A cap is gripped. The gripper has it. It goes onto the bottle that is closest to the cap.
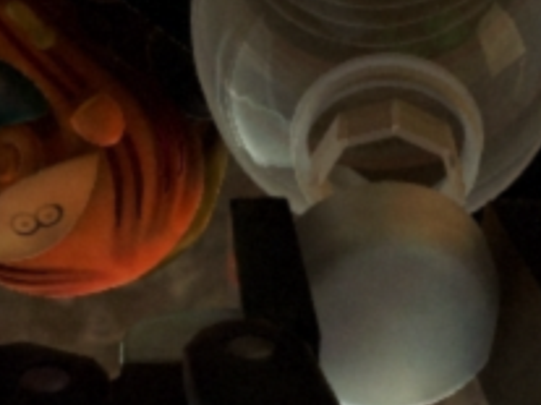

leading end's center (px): (379, 278)
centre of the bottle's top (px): (386, 193)
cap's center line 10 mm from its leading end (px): (391, 324)
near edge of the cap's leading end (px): (376, 180)
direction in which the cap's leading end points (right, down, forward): [-0.02, -0.52, 0.85]
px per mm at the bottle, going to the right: 7.3
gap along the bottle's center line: 27.5 mm
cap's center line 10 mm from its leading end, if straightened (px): (379, 328)
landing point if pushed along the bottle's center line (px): (377, 161)
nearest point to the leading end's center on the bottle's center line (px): (389, 313)
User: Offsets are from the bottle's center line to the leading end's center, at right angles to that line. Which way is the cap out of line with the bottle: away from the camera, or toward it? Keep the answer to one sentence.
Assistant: It is out of line toward the camera.
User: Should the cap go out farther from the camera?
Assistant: Yes
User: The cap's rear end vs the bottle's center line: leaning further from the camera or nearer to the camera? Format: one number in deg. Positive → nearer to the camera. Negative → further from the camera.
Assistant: +3
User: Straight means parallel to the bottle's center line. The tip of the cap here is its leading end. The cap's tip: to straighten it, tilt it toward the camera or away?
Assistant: Toward, by 3°.
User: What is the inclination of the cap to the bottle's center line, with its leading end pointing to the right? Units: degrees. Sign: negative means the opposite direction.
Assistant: -8
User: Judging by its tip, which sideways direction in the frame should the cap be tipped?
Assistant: Right
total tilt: 8°
